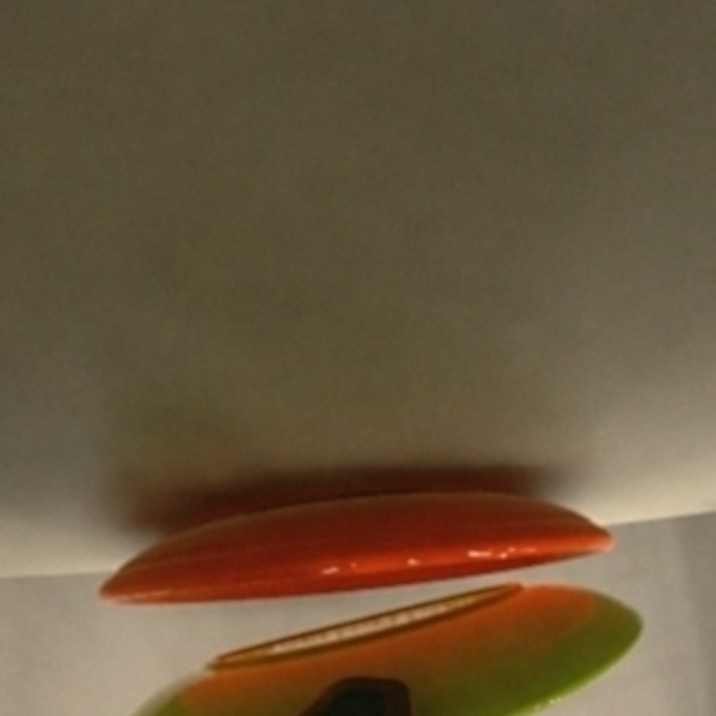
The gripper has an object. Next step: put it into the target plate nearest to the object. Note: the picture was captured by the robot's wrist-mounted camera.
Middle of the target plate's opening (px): (358, 586)
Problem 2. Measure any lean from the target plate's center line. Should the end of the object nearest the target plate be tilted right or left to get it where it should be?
right
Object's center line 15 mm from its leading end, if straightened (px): (367, 673)
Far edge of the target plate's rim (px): (358, 591)
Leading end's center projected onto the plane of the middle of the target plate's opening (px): (359, 585)
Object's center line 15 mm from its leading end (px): (375, 671)
